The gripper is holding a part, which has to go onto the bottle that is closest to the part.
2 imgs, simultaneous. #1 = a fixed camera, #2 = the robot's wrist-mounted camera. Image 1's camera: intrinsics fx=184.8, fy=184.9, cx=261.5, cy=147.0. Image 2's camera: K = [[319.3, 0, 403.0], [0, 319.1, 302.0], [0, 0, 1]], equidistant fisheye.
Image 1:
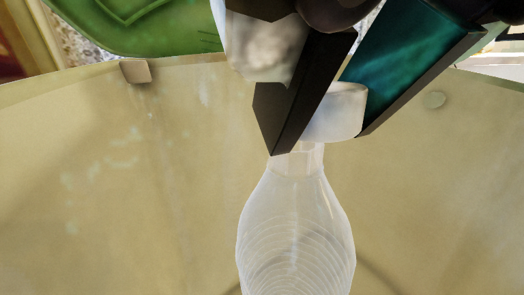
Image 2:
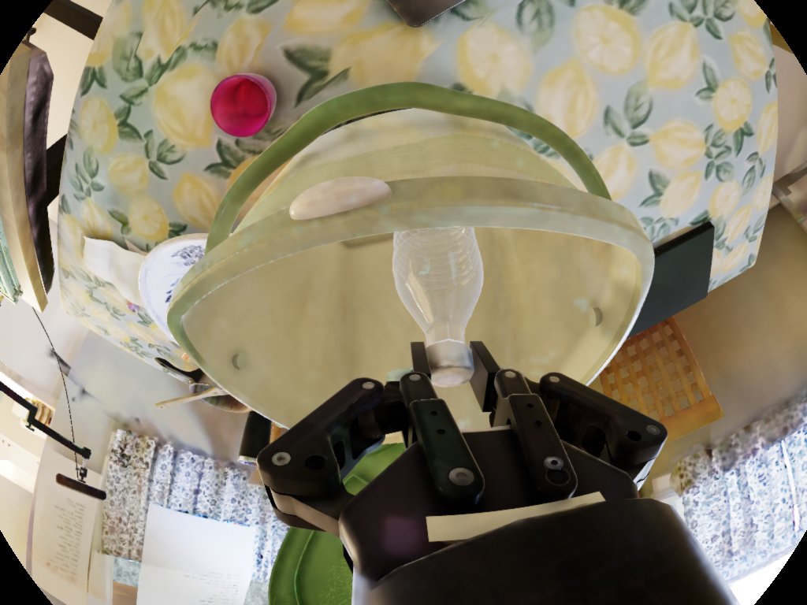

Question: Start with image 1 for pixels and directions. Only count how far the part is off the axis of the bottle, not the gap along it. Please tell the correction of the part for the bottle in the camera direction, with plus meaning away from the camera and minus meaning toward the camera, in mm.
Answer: +7.2 mm
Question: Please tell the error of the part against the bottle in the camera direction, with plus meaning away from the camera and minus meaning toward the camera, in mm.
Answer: -7.2 mm
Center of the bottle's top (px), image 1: (295, 140)
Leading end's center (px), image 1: (315, 127)
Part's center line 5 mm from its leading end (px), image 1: (316, 113)
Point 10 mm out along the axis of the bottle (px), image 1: (296, 116)
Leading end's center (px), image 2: (446, 353)
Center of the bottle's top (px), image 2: (446, 349)
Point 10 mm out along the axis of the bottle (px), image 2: (447, 364)
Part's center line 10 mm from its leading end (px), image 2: (447, 370)
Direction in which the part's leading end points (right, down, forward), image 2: [-0.01, -0.78, 0.62]
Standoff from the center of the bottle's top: 8.4 mm
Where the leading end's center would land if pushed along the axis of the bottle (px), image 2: (445, 340)
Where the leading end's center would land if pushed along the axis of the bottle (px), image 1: (313, 149)
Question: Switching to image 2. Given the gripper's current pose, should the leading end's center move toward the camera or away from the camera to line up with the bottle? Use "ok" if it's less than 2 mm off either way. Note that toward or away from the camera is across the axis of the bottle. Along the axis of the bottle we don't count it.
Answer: Away
